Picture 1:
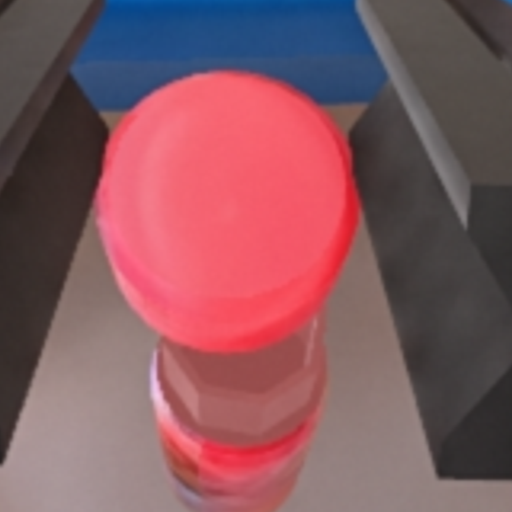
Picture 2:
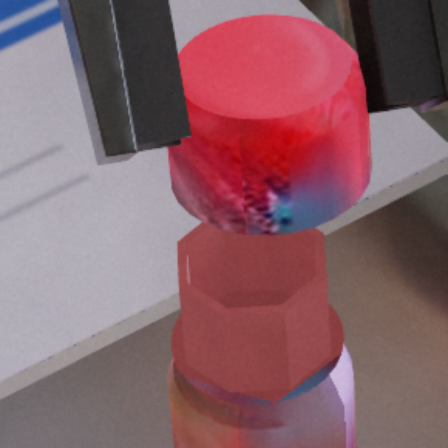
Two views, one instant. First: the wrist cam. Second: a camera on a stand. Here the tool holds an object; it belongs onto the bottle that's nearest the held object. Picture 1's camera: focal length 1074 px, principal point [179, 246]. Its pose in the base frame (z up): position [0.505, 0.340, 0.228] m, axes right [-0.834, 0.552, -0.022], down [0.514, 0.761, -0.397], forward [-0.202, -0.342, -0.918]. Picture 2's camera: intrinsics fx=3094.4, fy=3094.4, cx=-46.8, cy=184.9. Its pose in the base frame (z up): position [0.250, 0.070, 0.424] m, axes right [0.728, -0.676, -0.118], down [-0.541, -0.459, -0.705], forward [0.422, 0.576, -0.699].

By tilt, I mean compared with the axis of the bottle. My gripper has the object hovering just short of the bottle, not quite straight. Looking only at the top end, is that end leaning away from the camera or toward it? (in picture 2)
Away from the camera.
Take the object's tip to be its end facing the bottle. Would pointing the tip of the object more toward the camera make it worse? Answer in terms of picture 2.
Yes
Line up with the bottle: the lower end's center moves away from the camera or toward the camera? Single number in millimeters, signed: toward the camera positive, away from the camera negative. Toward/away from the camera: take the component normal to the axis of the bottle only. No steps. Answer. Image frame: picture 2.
-3.4
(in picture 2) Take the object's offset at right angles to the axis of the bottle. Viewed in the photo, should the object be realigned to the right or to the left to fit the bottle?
Left
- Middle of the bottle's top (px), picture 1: [245, 324]
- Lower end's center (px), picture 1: [225, 237]
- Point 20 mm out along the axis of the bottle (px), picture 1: [251, 270]
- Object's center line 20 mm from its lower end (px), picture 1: [227, 181]
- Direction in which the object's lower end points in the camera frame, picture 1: [0.03, 0.28, 0.96]
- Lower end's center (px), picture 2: [270, 174]
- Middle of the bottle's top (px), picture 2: [251, 259]
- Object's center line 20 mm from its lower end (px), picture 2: [262, 62]
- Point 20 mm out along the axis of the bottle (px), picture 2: [244, 164]
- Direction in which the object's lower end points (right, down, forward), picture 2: [0.12, 0.78, 0.61]
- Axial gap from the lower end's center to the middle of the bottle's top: 21.0 mm
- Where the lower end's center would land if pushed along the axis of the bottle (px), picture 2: [277, 274]
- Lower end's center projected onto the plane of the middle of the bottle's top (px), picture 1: [223, 297]
